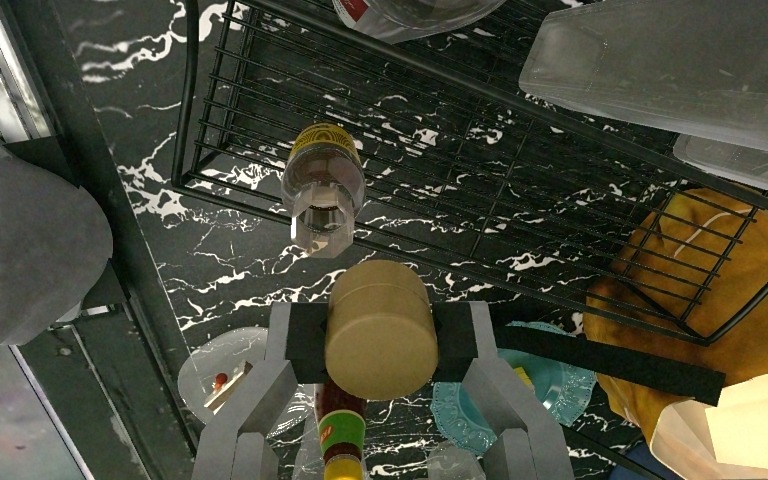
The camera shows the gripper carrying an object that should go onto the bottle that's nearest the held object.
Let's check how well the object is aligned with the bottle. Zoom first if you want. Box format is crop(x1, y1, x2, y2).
crop(250, 140, 530, 420)
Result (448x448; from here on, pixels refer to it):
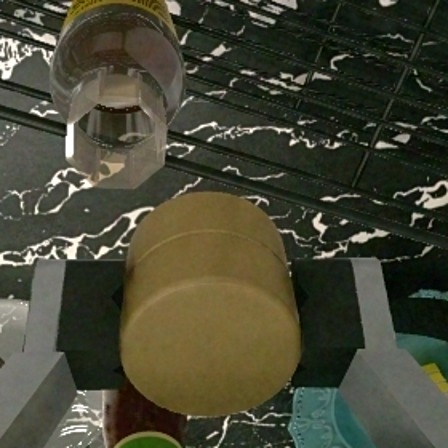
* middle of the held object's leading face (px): (206, 257)
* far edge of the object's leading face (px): (210, 318)
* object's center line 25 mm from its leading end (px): (211, 348)
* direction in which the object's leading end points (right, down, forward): [-0.04, -0.46, 0.89]
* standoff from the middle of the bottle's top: 36.5 mm
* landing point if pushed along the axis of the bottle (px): (189, 180)
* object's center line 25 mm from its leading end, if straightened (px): (222, 335)
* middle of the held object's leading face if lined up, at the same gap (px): (114, 214)
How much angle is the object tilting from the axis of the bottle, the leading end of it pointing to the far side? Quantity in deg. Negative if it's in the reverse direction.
-5
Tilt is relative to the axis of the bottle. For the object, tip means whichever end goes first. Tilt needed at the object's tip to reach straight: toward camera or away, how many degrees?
Away, 5°
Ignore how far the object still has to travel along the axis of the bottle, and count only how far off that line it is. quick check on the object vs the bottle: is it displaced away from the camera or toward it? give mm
away from the camera, 11.0 mm
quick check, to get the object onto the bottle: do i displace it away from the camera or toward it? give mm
toward the camera, 11.0 mm
